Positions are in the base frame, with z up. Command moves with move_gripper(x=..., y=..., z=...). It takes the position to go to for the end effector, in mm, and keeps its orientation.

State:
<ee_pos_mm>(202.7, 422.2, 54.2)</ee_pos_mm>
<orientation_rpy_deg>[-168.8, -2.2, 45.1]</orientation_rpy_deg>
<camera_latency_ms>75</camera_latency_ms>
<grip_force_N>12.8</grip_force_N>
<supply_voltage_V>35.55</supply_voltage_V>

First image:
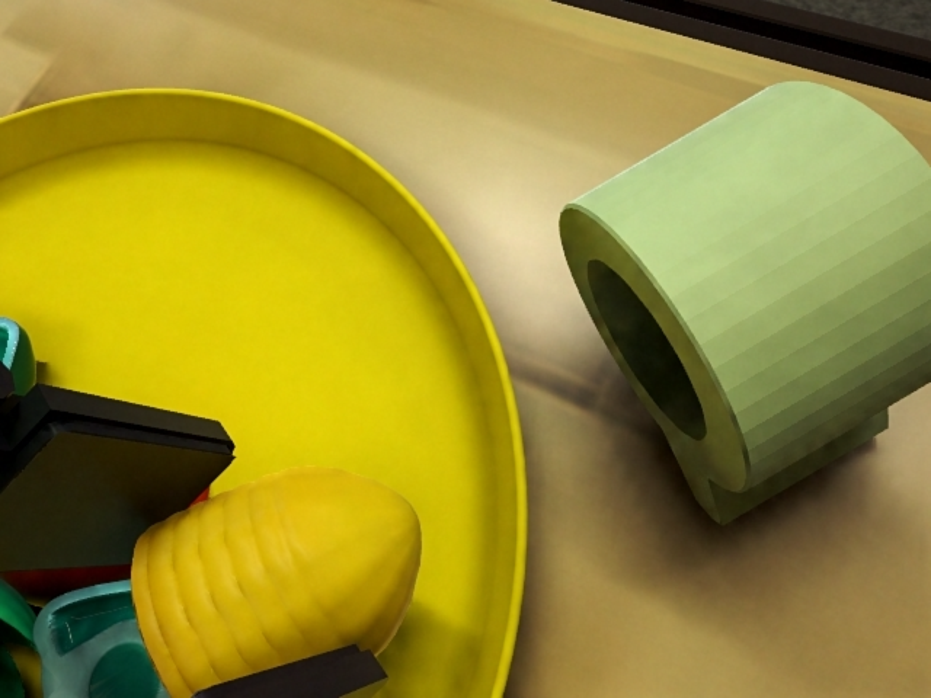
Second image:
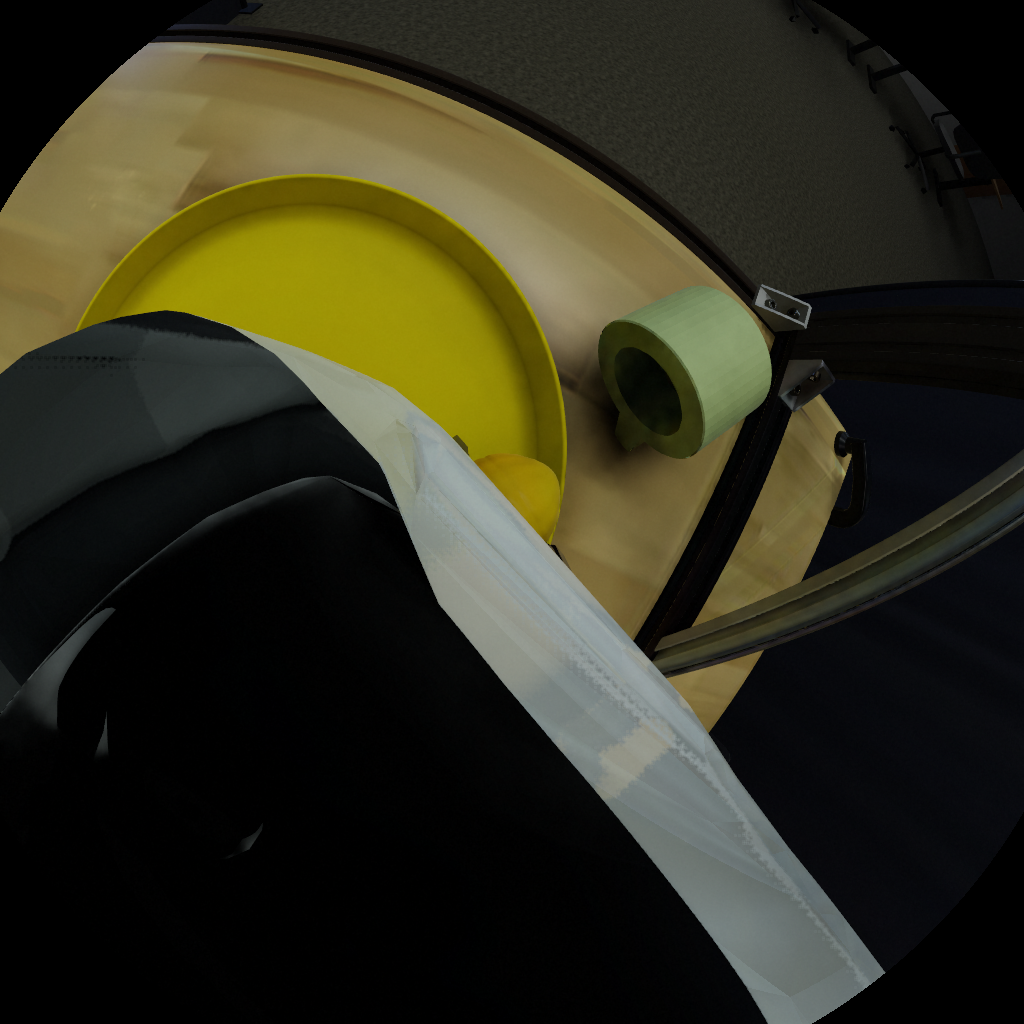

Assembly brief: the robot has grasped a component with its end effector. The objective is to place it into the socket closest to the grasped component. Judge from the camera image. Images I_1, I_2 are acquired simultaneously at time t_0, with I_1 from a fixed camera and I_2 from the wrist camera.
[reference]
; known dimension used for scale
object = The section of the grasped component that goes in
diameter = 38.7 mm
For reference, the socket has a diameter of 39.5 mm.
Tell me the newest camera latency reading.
75 ms

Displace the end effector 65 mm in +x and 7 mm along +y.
move_gripper(x=267.7, y=429.2, z=54.2)
